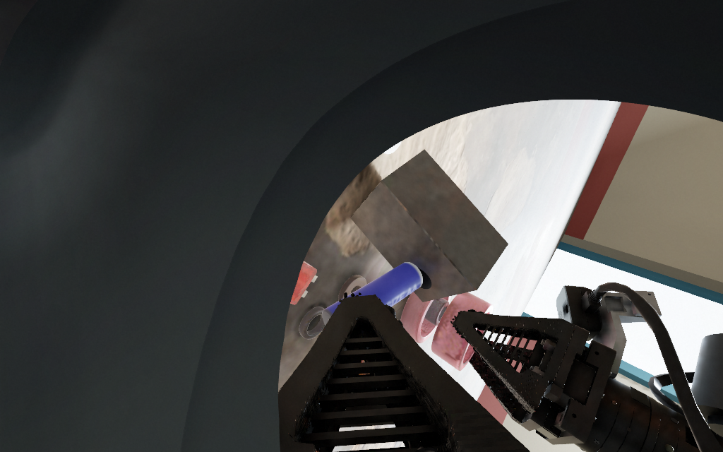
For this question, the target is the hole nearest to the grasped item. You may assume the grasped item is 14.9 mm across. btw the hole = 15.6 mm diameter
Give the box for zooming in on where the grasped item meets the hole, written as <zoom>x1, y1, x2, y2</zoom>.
<zoom>360, 240, 460, 340</zoom>
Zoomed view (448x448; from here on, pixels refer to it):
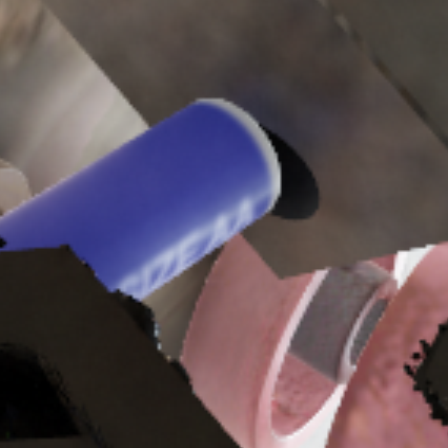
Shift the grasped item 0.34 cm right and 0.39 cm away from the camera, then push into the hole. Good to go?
Not yet. Tilt the grasped item's rear end 12° right and 7° away from the camera, pivoting on its leading end. Then make that move, and guide it straight in.
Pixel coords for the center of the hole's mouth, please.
[262, 169]
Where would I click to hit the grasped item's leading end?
[241, 149]
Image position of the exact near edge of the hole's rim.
[287, 143]
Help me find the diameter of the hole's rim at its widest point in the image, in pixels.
134 px
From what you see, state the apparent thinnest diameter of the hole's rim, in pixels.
68 px
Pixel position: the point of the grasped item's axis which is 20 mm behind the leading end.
[119, 227]
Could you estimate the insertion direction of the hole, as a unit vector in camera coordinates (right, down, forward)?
[0.67, -0.54, 0.51]
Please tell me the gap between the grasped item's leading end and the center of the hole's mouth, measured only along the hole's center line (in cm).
0.24 cm
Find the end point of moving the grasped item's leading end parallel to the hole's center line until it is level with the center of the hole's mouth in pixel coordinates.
[252, 136]
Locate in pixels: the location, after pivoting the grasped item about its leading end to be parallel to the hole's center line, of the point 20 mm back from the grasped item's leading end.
[138, 264]
